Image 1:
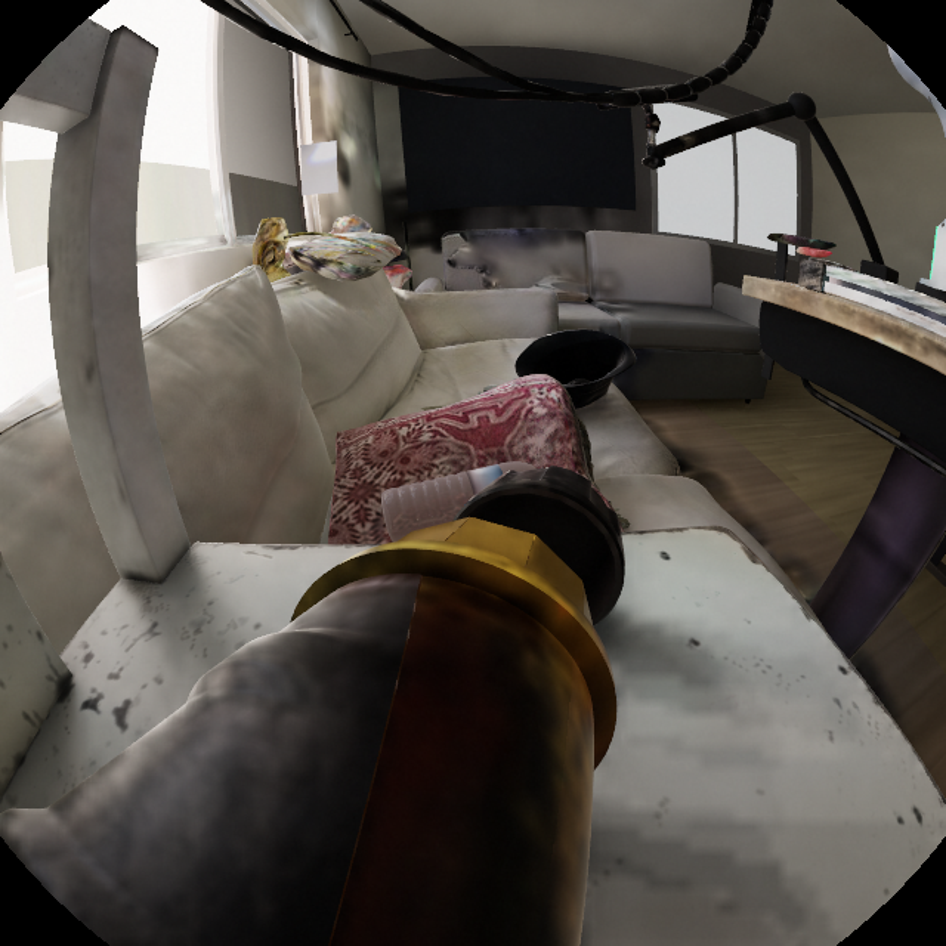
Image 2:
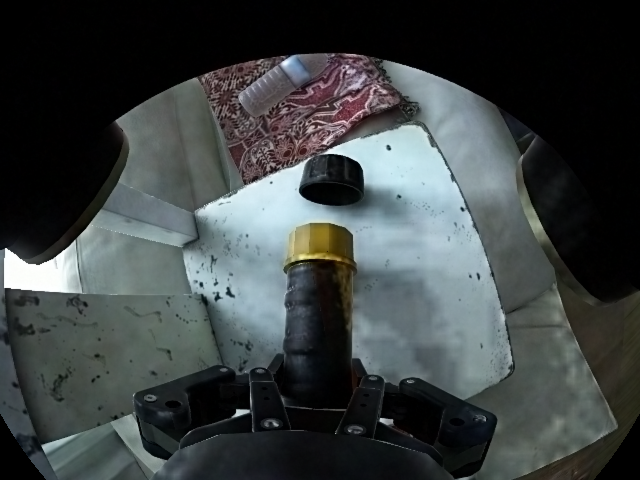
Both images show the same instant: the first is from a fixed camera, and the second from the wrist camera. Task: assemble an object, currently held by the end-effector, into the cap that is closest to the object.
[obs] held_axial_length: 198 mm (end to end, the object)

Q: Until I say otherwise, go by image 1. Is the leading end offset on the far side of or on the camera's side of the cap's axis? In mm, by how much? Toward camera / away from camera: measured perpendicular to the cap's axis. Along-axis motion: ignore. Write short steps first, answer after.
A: Image 1: leading end at (475, 631), cap at (529, 572)
Image 2: leading end at (321, 238), cap at (331, 195)
Let g be the gap along the axis, d the offset away from image 1's camera, and s the offset to the right in image 1
s ≈ -5.5 mm
In image 1 it looks 14.9 mm out along the axis: 0.58 g + 0.81 d + 0.03 s = 14.9
In image 2 it looks 31.4 mm out along the axis: 0.93 g + 0.37 d + 0.04 s = 31.4
Solving: g = 37.2 mm, d = -8.0 mm
=> camera's side, 8.0 mm

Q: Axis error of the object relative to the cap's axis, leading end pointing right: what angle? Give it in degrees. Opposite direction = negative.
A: -2

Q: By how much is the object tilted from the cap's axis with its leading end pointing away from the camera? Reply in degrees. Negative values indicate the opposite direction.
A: 15

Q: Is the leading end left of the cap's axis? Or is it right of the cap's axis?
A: left
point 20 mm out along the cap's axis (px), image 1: (510, 616)
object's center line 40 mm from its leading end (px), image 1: (398, 783)
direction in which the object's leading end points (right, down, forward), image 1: [0.22, -0.12, 0.97]
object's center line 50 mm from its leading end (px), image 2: (319, 307)
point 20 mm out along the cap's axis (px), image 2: (329, 219)
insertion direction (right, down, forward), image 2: [0.09, -0.98, 0.20]
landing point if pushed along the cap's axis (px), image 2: (325, 190)
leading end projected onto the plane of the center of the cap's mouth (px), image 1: (521, 541)
